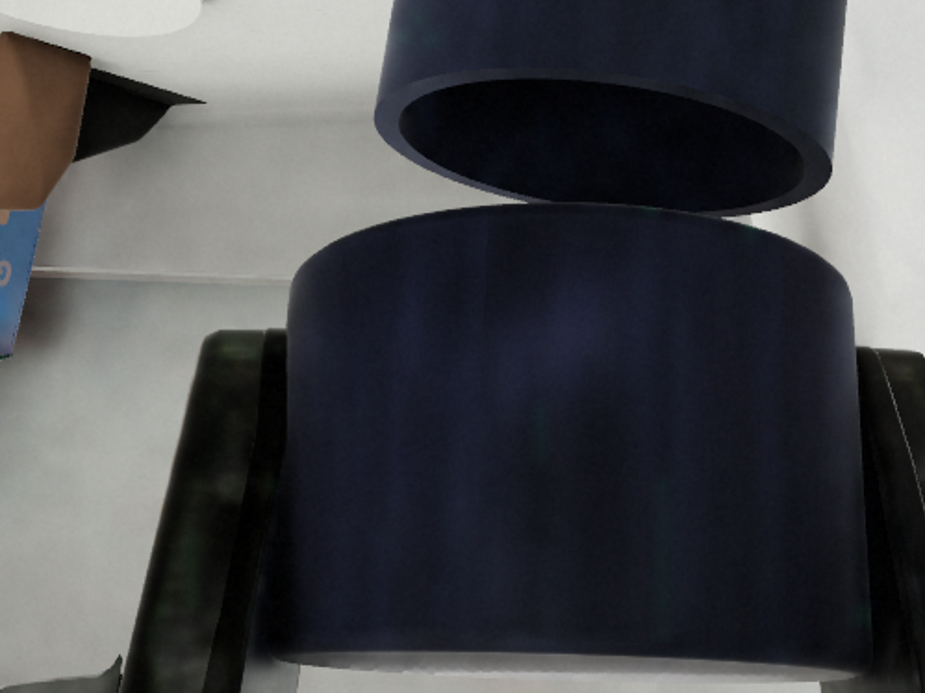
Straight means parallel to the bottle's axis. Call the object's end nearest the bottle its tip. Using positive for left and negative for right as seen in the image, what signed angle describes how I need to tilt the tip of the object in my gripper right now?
-6°
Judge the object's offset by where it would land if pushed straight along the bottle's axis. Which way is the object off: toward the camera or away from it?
Toward the camera, 1.5 mm.
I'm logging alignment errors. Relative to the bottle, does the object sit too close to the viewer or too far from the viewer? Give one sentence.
It sits too close to the viewer.
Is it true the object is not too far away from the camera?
Yes
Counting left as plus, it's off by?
0.9 mm
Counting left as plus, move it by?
-0.9 mm
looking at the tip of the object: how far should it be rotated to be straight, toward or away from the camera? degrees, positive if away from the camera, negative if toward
-6°
